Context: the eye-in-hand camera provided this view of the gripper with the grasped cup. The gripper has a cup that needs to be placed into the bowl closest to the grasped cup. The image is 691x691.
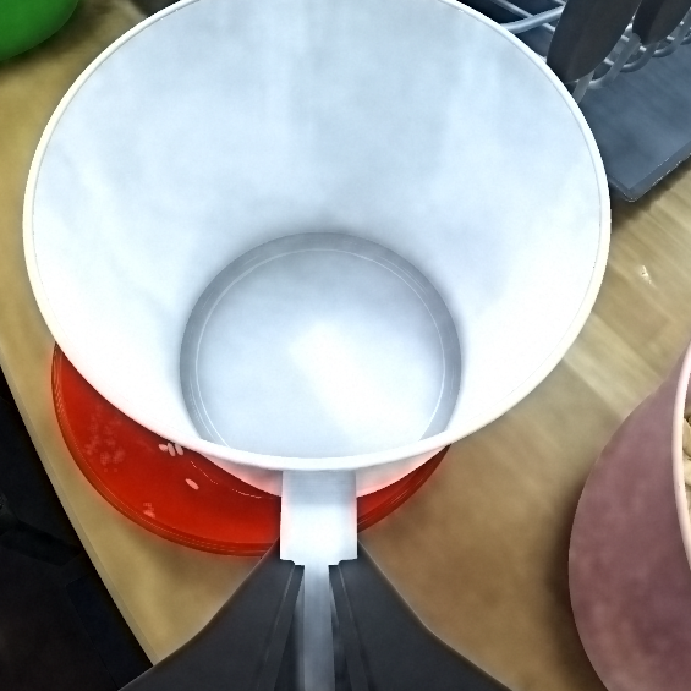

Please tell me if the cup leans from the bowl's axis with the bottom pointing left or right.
Right

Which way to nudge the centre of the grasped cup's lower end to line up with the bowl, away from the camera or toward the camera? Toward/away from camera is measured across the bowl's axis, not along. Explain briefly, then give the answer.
Bottom at x=320, y=360, bowl at x=256, y=345
Gap along the axis ≈ 9.3 mm
Pushed straight in, it lands at x=320, y=378
Its miss has a component of 38.9 px toward the camera
Scale that way ≈ 3.4 px/mm
Offset = 38.9 / 3.4 = 11.4 mm
Final answer: Away

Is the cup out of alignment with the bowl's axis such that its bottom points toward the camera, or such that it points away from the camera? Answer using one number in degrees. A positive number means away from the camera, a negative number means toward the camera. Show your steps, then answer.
Bottom at x=320, y=360
50 mm back along its center line: x=317, y=266
If it were straight, that would be at x=320, y=213
The difference has a component of 48.2 px toward the camera
At about 4.52 px/mm, that's 48.2 / 4.52 = 10.7 mm
Its upper end leans asin(10.7 / 50) = 12° that way, so its bottom points away from the camera
Final answer: 12
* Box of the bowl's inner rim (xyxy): [63, 202, 458, 542]
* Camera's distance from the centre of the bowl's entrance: 15.9 cm
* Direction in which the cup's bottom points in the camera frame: [-0.04, 0.40, 0.91]
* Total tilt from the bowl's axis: 12 degrees
